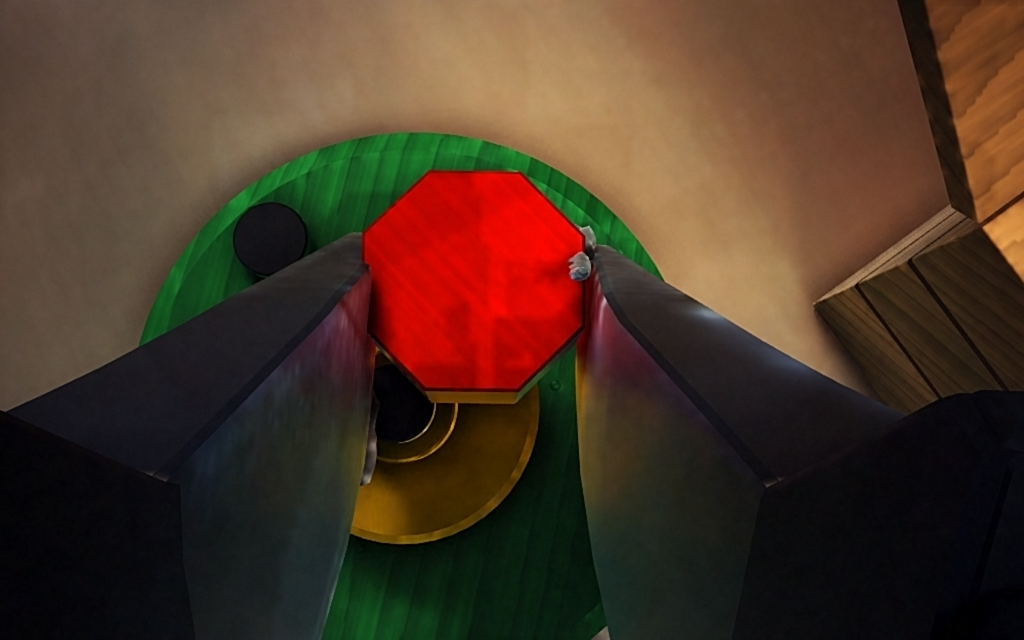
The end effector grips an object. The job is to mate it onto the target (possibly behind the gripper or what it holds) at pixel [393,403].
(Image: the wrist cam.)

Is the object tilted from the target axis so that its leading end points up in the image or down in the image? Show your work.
Leading end at (474, 304)
10 mm back along its center line: (473, 288)
If it were straight, that would be at (472, 292)
The difference has a component of 4.2 px up in the image
At about 10.69 px/mm, that's 4.2 / 10.69 = 0.4 mm
Its rear end leans asin(0.4 / 10) = 2° that way, so its leading end points down in the image
Answer: down
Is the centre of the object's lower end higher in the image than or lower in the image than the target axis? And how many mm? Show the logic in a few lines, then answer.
Leading end at (474, 304), target at (393, 403)
Gap along the axis ≈ 0.6 mm
Pushed straight on, it lands at (474, 305)
Its miss has a component of 97.6 px up in the image
Scale that way ≈ 9.86 px/mm
Offset = 97.6 / 9.86 = 9.9 mm
Answer: 9.9 mm higher
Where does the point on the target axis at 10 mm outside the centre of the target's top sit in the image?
(384, 399)
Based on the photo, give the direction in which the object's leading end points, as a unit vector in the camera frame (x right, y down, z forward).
[-0.02, 0.14, 0.99]
